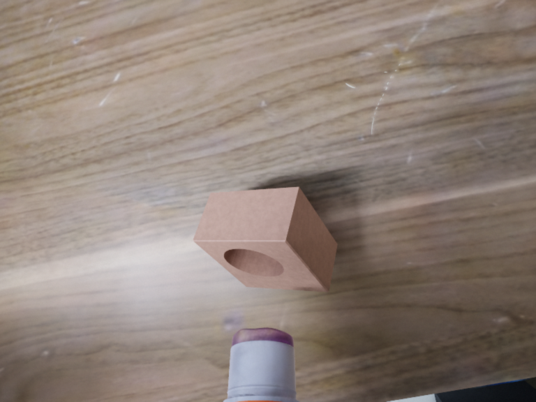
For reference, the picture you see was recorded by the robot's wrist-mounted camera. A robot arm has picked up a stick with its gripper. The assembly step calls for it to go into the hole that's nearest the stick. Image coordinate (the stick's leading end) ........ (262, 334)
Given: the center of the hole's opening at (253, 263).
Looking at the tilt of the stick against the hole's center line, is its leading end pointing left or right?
left

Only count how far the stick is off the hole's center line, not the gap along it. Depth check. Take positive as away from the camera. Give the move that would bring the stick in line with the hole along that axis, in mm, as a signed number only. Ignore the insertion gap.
+9.0

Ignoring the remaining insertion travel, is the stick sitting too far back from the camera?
No.

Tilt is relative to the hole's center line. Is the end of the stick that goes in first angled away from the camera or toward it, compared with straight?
away

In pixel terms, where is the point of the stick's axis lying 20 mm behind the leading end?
(261, 390)

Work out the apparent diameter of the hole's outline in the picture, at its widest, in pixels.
62 px

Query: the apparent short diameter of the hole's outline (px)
23 px

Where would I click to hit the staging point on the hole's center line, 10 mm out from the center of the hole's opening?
(247, 284)

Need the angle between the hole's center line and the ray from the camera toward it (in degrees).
69°

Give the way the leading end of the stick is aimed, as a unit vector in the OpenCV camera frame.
[0.01, -0.82, 0.57]

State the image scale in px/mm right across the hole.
2.3

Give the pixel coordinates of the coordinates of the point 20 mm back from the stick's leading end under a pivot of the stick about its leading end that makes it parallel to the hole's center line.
(249, 389)

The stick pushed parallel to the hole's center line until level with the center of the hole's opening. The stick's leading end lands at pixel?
(280, 262)
